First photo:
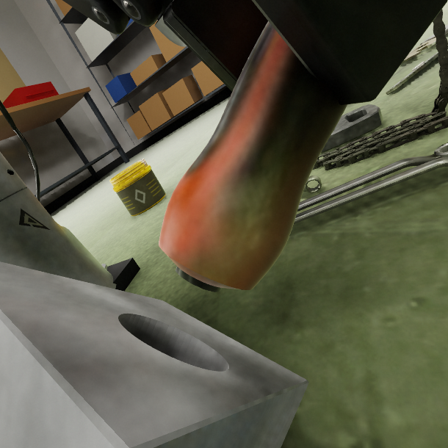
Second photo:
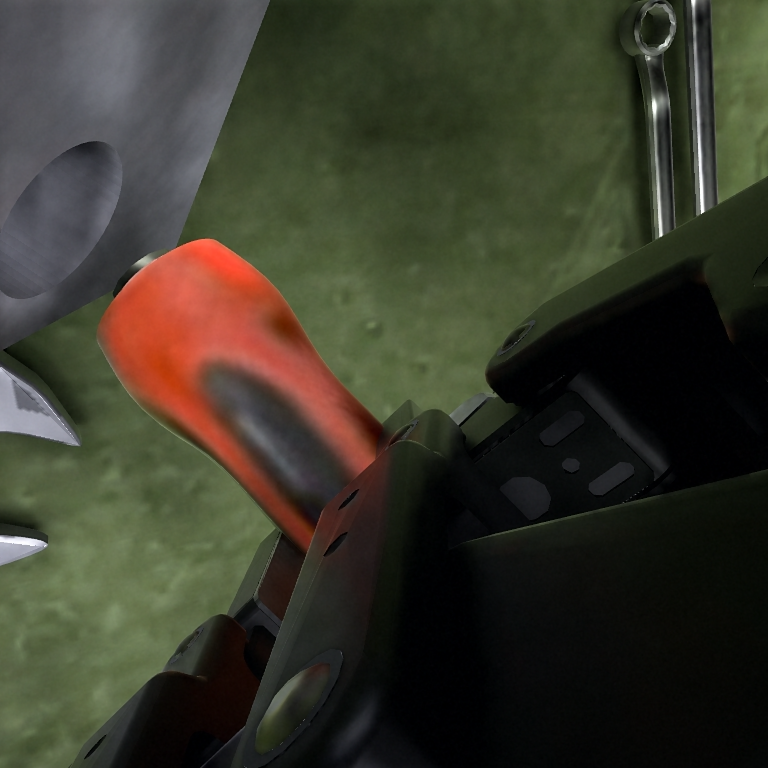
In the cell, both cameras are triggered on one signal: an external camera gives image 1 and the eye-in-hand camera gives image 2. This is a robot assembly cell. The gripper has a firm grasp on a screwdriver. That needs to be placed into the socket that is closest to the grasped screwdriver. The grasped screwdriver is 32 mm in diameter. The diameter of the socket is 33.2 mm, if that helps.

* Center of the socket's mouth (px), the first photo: (173, 339)
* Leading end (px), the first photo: (197, 279)
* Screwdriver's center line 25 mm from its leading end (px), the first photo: (238, 195)
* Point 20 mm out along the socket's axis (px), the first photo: (201, 273)
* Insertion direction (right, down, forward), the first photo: [-0.40, 0.92, 0.00]
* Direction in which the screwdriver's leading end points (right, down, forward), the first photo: [-0.40, 0.89, 0.24]
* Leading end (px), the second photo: (144, 276)
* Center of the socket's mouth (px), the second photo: (62, 222)
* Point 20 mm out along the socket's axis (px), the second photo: (153, 282)
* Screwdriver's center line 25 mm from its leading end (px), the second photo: (235, 375)
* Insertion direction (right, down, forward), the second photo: [-0.84, -0.55, 0.02]
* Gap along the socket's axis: 18 mm
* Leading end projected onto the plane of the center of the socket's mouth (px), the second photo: (62, 221)
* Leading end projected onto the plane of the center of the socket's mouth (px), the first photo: (172, 338)
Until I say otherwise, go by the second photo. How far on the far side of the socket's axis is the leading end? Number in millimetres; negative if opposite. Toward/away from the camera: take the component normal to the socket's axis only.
0
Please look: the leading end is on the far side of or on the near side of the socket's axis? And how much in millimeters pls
0 mm
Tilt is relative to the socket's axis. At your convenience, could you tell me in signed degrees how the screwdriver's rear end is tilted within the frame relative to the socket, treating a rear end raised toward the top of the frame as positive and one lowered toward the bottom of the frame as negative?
-14°
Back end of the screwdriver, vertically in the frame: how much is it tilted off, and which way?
14°, down
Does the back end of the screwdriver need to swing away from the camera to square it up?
Yes
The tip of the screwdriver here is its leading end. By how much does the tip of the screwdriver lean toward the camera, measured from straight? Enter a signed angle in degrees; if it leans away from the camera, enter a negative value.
-3°
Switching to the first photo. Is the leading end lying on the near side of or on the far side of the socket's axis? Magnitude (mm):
0 mm
